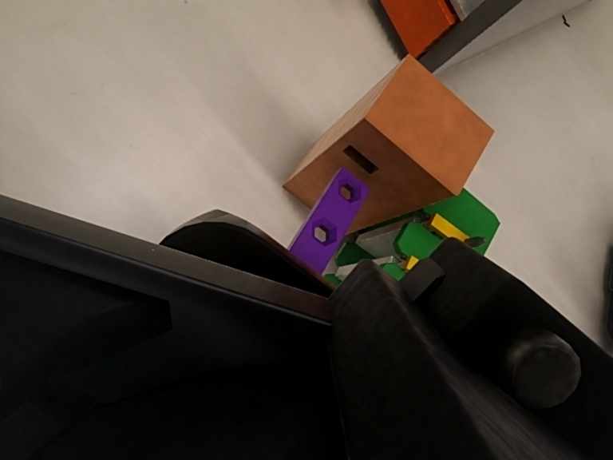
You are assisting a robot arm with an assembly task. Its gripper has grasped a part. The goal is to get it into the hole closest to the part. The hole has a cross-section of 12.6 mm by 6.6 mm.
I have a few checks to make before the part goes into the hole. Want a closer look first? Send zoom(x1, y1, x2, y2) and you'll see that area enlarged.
zoom(240, 60, 440, 260)
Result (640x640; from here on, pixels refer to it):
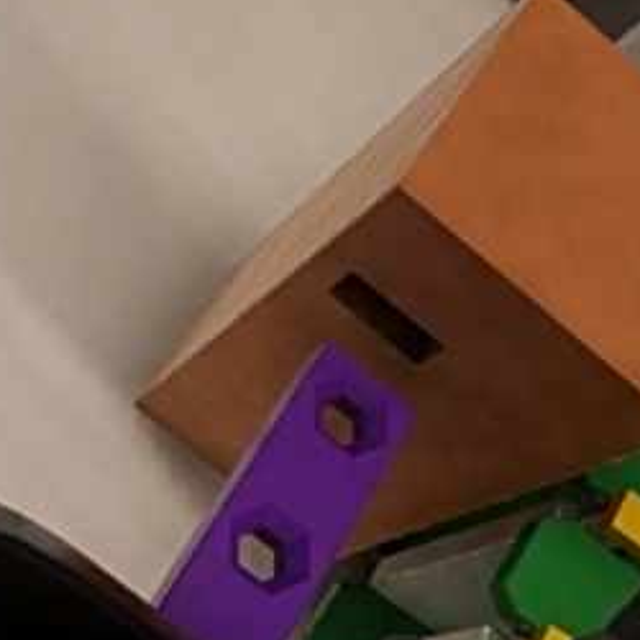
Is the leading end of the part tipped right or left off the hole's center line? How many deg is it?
left, 2°
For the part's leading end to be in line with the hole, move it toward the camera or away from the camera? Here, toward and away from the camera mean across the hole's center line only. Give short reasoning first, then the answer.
Leading end at (360, 387), hole at (385, 319)
Gap along the axis ≈ 7.2 mm
Pushed straight in, it lands at (394, 336)
Its miss has a component of 8.8 px away from the camera
Scale that way ≈ 4.71 px/mm
Offset = 8.8 / 4.71 = 1.9 mm
Answer: toward
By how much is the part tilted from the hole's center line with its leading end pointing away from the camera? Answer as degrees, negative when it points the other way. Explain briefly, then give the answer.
If it were straight, the part would be seen about 63° from end-on
It's seen about 54° from end-on
Its tail end leans 63 - 54 = 9° toward the camera, so its leading end points away from the camera
Answer: 9
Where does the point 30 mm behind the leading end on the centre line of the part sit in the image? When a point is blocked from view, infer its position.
(225, 609)
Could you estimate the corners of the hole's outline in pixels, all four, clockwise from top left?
(326, 290), (352, 270), (446, 348), (417, 365)
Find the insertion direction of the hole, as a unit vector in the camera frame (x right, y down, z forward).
[0.53, -0.78, 0.32]
